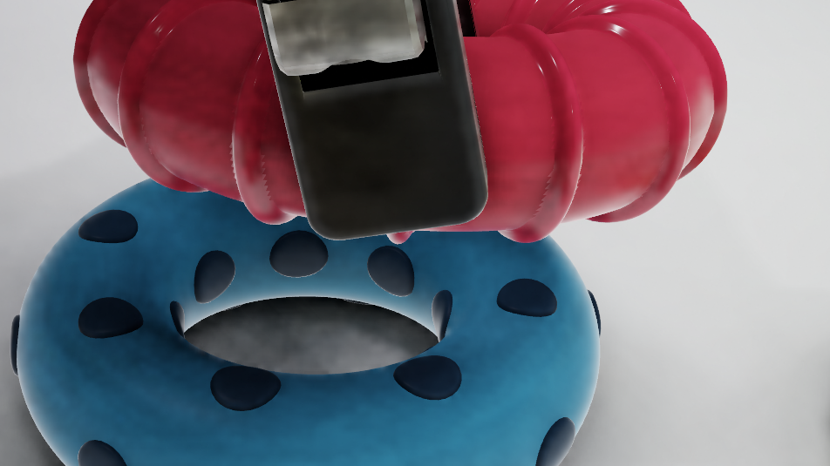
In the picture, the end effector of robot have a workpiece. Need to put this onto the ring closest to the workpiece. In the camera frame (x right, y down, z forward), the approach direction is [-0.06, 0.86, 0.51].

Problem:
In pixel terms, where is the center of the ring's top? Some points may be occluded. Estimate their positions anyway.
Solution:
(312, 255)
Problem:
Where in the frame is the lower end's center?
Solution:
(394, 158)
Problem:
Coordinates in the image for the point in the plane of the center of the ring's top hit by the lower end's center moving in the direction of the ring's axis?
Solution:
(388, 281)
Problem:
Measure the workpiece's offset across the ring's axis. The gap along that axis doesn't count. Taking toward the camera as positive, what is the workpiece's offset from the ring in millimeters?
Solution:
7.0 mm
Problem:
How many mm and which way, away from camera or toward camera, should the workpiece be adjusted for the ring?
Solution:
7.0 mm away from the camera.
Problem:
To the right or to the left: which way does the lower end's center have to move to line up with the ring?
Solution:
left
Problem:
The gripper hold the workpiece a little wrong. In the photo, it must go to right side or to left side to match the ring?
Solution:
Left side
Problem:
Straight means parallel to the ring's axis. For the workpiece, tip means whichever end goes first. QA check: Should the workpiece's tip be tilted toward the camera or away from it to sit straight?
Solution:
The tip should be tilted 11° away from the camera.
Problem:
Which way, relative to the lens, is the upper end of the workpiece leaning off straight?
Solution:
Away from the lens
